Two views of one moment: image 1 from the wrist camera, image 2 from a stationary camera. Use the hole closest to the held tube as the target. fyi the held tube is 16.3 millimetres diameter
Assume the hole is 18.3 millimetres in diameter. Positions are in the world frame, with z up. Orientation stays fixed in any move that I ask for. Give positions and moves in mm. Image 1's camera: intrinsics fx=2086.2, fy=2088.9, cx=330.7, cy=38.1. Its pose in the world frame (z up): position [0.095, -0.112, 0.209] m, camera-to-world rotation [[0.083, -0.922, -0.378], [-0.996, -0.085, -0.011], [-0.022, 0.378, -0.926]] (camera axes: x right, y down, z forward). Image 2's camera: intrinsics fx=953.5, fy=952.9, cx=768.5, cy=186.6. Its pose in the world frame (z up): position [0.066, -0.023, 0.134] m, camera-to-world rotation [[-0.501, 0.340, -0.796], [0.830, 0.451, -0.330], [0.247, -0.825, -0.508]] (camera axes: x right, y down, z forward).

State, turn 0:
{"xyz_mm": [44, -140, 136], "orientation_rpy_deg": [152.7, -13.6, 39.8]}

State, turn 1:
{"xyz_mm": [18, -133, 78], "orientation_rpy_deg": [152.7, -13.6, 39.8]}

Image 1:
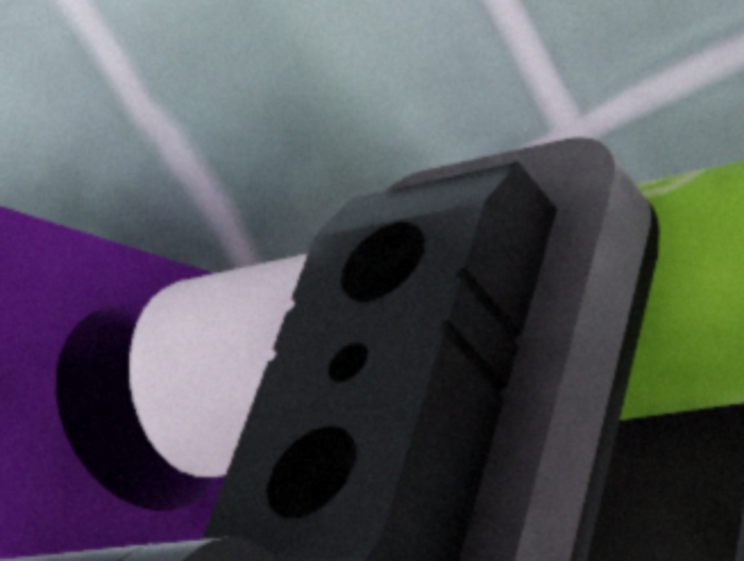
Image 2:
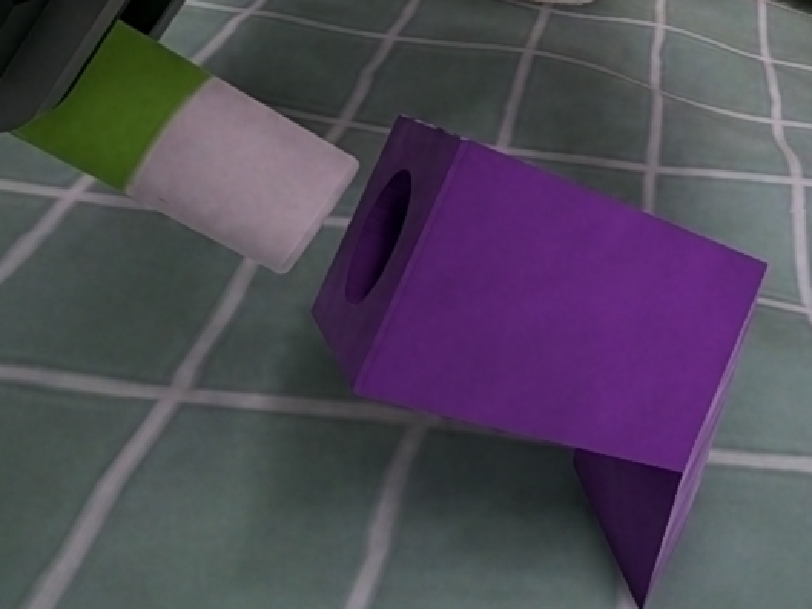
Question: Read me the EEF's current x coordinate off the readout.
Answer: 18 mm
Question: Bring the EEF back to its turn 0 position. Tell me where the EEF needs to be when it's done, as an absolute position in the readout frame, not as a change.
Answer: [44, -140, 136]
